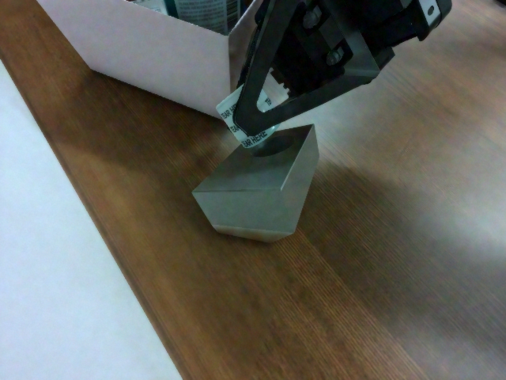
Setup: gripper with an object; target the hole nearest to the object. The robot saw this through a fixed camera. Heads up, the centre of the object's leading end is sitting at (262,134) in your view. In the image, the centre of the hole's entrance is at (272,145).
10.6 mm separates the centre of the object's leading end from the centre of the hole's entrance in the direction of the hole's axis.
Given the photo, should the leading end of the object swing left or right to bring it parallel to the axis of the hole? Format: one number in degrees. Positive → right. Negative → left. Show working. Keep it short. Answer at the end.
Leading end at (262,134)
30 mm back along its center line: (236,95)
If it were straight, that would be at (248,88)
The difference has a component of 13.5 px left
At about 1.6 px/mm, that's 13.5 / 1.6 = 8.4 mm
Its rear end leans asin(8.4 / 30) = 16° that way, so its leading end points right
Answer: -16
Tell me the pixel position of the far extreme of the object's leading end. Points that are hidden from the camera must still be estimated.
(261,129)
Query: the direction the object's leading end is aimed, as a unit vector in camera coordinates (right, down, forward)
[0.58, 0.70, 0.42]
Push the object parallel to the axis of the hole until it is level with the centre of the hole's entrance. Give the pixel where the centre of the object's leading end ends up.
(267,148)
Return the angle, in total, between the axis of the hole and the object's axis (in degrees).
16
